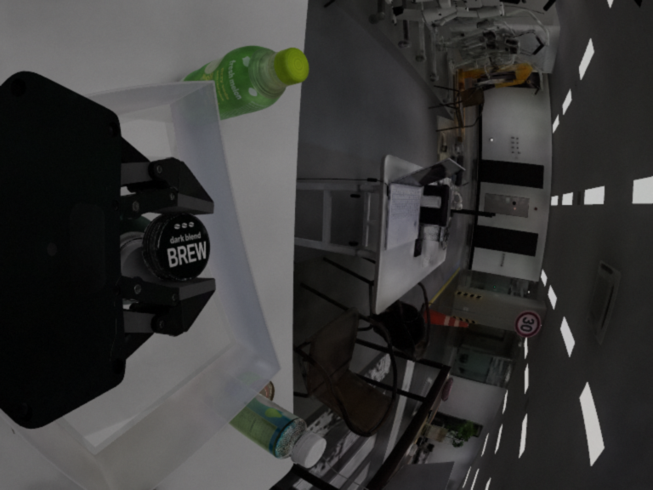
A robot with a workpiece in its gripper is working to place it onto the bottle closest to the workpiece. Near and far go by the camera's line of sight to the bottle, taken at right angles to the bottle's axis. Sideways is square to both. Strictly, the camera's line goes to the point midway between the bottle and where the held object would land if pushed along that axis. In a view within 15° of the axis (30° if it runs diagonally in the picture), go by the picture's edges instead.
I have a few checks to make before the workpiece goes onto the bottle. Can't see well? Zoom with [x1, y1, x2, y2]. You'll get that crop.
[80, 160, 290, 370]
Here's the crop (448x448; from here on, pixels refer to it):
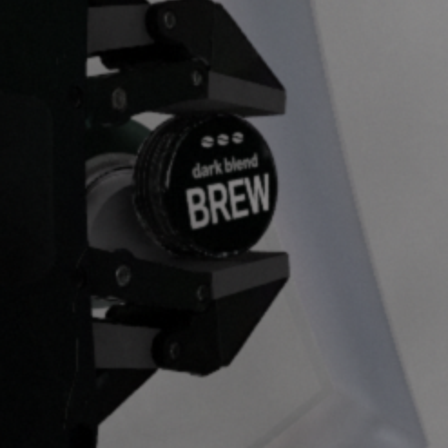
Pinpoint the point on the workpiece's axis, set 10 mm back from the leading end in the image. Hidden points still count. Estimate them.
(209, 185)
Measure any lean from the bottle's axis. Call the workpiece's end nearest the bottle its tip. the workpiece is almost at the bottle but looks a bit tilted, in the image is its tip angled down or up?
its tip is angled down.
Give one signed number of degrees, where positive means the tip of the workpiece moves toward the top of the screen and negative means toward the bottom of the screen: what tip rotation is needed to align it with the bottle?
11
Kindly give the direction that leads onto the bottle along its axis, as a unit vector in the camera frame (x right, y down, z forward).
[-0.82, -0.14, 0.55]
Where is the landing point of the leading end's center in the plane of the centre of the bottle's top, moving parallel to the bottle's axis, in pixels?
(178, 181)
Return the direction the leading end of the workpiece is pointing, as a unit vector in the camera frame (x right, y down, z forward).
[-0.89, 0.02, 0.46]
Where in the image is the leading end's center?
(189, 186)
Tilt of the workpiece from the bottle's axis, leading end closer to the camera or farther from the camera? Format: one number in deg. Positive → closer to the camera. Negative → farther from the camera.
2
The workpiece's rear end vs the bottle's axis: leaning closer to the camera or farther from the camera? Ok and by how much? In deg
2 deg farther
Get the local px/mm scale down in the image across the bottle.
3.6
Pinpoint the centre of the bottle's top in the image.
(144, 242)
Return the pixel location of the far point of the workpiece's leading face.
(239, 213)
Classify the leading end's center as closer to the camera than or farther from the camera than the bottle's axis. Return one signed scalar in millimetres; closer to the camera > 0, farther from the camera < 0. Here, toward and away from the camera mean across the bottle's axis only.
-2
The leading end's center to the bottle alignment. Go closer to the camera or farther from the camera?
Closer
